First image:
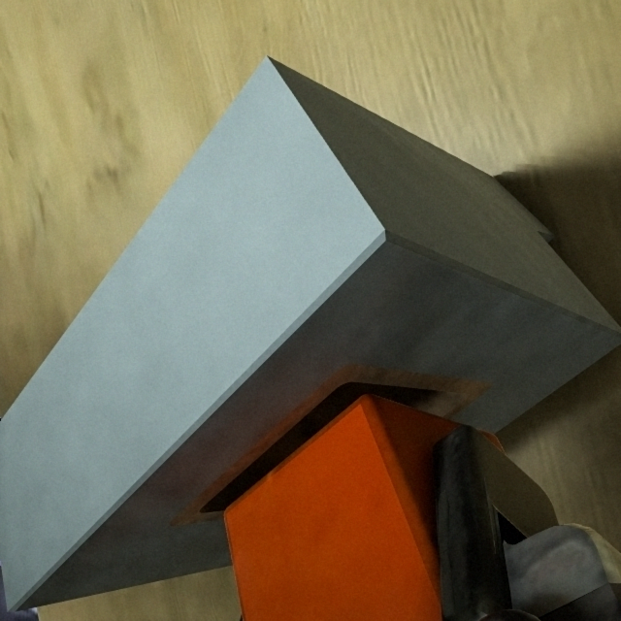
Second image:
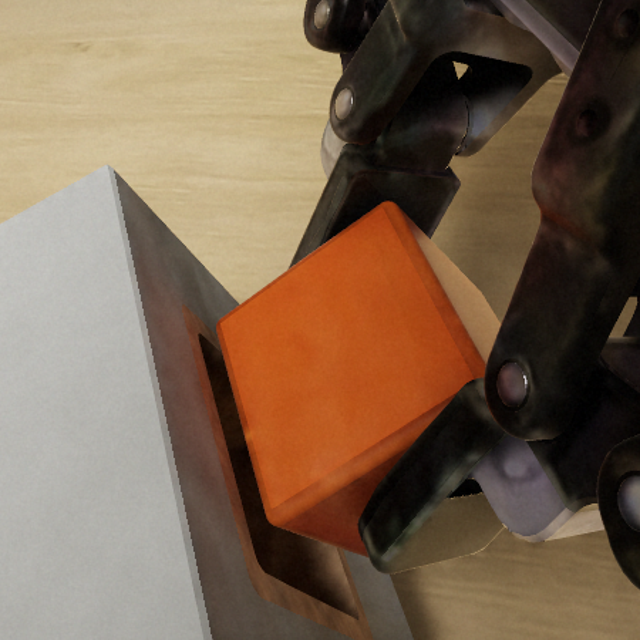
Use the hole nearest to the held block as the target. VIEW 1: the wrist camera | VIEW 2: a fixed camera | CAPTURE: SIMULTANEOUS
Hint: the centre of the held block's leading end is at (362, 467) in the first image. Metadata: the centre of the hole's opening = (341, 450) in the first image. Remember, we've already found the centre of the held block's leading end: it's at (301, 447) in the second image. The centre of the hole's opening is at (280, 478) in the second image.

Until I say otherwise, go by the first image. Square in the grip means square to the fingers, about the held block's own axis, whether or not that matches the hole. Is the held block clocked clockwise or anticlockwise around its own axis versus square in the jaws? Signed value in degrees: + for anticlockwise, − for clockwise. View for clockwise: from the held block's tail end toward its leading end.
1
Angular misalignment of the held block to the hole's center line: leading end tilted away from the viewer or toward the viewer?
away
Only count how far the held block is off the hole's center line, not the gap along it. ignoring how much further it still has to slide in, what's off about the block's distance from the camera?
it's too close
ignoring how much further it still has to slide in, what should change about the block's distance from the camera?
make it farther
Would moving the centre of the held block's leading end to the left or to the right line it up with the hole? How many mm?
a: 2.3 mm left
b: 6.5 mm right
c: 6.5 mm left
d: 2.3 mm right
a
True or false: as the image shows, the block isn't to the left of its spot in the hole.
True
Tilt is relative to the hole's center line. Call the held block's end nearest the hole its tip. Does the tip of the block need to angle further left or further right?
Further left
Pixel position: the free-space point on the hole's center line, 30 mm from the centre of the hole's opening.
(415, 603)
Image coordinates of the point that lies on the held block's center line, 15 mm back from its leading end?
(390, 543)
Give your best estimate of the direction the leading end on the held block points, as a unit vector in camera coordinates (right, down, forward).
[-0.27, -0.72, 0.65]
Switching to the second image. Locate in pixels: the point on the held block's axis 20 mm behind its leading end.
(392, 388)
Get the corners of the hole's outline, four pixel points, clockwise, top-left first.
(195, 328), (293, 419), (361, 622), (259, 569)
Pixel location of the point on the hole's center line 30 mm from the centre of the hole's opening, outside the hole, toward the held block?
(431, 401)
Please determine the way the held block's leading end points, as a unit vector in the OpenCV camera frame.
[-0.79, 0.57, 0.23]
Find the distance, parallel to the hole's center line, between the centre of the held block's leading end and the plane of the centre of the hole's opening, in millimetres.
5.6 mm
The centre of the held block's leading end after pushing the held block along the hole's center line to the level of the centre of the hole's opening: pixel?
(273, 461)
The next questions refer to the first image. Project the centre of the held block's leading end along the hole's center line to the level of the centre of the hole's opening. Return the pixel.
(349, 442)
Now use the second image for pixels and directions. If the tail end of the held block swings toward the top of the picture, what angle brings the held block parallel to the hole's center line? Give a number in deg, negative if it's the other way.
-5
